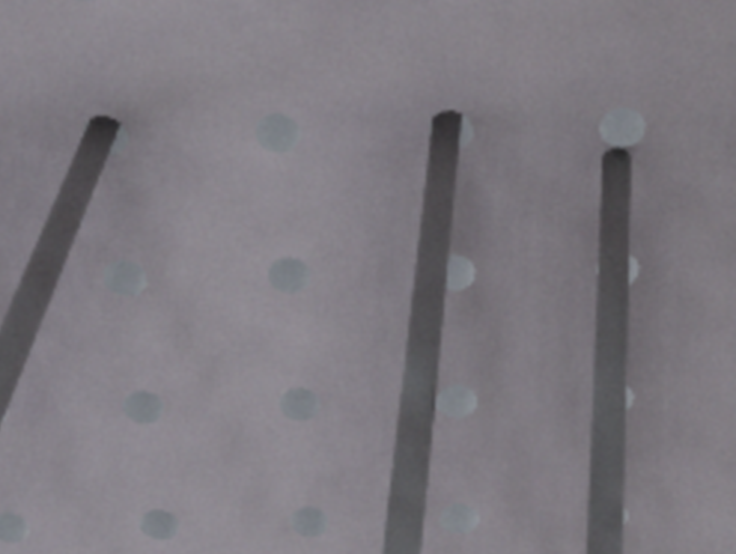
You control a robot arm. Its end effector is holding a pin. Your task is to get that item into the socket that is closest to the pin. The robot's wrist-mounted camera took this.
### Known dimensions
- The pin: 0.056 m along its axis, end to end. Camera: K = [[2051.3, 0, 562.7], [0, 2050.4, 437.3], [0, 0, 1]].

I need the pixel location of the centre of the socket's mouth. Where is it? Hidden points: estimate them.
(622, 127)

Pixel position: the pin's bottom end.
(616, 155)

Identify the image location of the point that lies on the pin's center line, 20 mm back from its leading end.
(610, 364)

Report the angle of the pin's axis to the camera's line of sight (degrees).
32

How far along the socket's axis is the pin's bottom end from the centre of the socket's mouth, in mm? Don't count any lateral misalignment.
0.4 mm

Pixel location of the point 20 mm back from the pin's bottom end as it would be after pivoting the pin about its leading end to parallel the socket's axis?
(634, 357)

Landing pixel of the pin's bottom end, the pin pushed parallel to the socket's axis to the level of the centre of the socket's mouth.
(616, 151)

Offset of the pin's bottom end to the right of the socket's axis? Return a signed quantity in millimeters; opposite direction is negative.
-0.5

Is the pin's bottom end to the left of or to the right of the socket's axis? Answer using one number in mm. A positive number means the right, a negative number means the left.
-0.5

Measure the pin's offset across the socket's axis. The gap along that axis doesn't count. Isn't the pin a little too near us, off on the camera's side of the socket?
No

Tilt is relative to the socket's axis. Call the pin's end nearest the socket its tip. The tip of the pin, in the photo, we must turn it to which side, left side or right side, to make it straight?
left

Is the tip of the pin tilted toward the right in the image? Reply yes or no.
yes

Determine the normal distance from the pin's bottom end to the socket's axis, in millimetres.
1.6

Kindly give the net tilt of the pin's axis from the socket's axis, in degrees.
4
